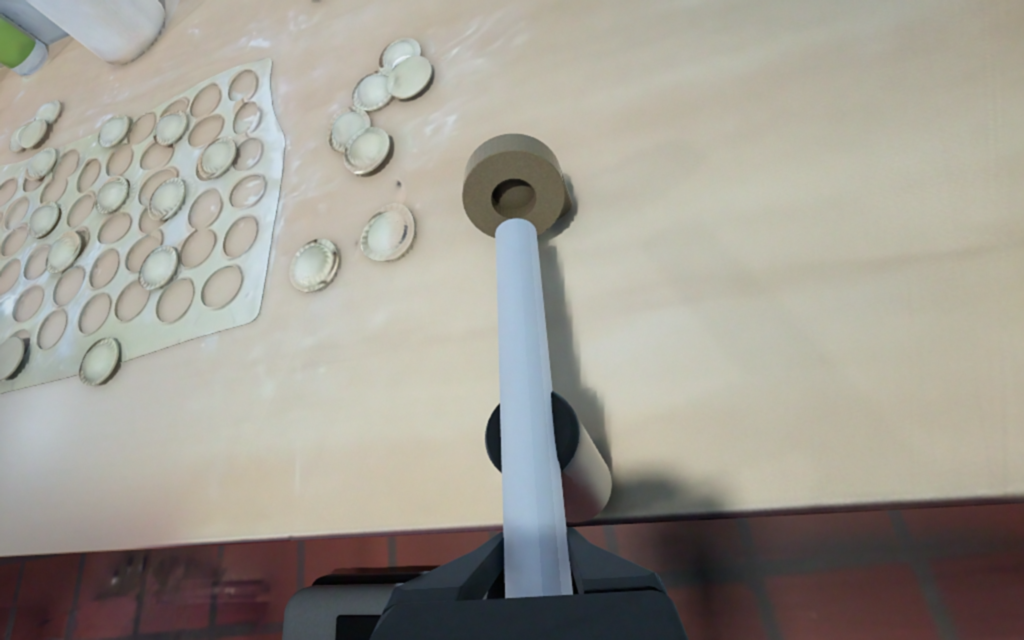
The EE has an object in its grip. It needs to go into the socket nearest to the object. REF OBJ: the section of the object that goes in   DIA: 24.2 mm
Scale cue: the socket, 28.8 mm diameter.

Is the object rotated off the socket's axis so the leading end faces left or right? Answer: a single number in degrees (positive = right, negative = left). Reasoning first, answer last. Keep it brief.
Leading end at (515, 233)
50 mm back along its center line: (520, 300)
If it were straight, that would be at (518, 290)
The difference has a component of 0.9 px right
At about 1.92 px/mm, that's 0.9 / 1.92 = 0.5 mm
Its rear end leans asin(0.5 / 50) = 1° that way, so its leading end points left
Final answer: -1

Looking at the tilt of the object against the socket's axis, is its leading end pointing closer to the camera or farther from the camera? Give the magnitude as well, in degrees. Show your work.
If it were straight, the object would be seen about 35° from end-on
It's seen about 44° from end-on
Its rear end leans 44 - 35 = 9° farther from the camera, so its leading end points closer to the camera
Final answer: 9° closer

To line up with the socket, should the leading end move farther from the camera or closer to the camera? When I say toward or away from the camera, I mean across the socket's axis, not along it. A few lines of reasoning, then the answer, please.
Leading end at (515, 233), socket at (513, 199)
Gap along the axis ≈ 33.4 mm
Pushed straight in, it lands at (514, 203)
Its miss has a component of 3.9 px farther from the camera
Scale that way ≈ 1.38 px/mm
Offset = 3.9 / 1.38 = 2.8 mm
Final answer: Closer
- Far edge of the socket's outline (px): (514, 218)
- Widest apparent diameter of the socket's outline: 45 px
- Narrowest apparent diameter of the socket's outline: 40 px
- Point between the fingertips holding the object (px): (538, 544)
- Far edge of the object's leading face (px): (516, 248)
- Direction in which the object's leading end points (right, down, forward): [-0.04, -0.81, 0.58]
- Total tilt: 9°
